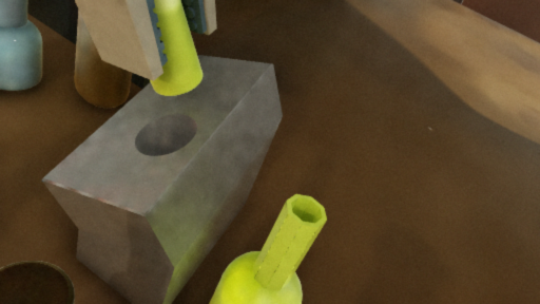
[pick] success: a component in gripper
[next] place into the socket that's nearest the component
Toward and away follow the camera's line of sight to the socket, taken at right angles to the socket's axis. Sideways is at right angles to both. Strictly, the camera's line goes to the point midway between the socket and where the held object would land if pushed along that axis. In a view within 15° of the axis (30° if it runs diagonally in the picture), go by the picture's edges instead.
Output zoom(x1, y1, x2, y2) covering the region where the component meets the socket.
zoom(80, 0, 280, 200)
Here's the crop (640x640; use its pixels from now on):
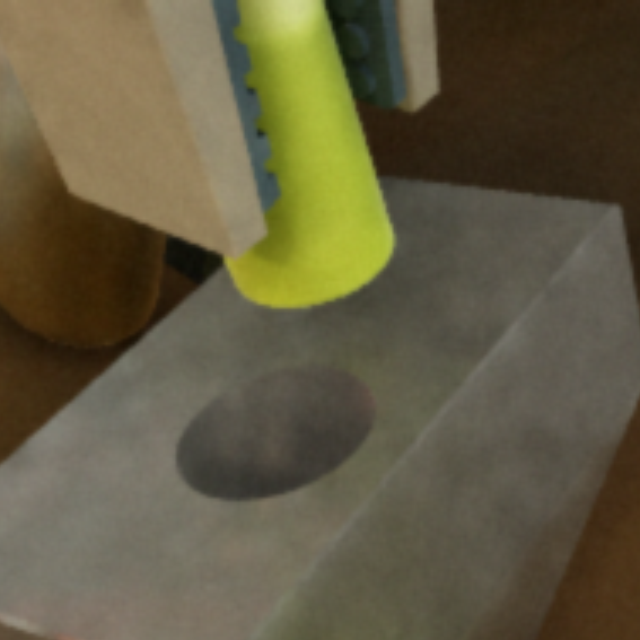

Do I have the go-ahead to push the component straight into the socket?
No. Move the component 10 mm left and 8 mm toward the camera. Then guide it straight in.
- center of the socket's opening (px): (276,429)
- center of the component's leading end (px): (316,263)
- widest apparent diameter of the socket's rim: 209 px
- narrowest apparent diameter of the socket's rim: 119 px
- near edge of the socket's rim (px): (296,489)
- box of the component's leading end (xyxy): [237, 218, 396, 311]
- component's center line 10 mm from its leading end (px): (285,177)
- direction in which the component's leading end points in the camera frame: [0.16, 0.72, 0.67]
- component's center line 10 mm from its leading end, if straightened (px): (285,177)
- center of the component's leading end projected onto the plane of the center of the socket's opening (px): (350,356)
